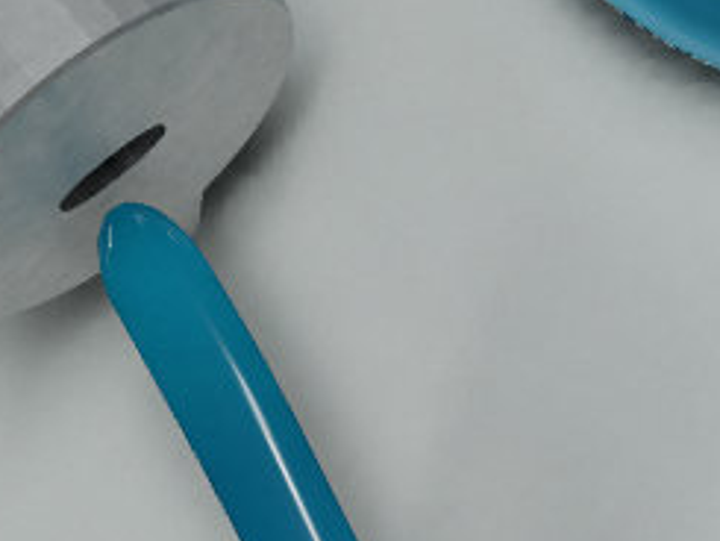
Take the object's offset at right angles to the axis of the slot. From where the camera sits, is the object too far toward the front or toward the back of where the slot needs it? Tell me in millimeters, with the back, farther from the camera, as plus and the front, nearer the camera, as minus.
+4.3 mm

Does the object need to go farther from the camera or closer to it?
Closer to the camera, by 4.3 mm.

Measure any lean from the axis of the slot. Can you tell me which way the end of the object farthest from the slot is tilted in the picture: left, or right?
Left

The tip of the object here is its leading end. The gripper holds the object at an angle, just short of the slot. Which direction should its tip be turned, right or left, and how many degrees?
Left, 12 degrees

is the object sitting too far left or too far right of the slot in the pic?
too far left

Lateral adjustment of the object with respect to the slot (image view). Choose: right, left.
Right

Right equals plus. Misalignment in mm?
-2.3 mm
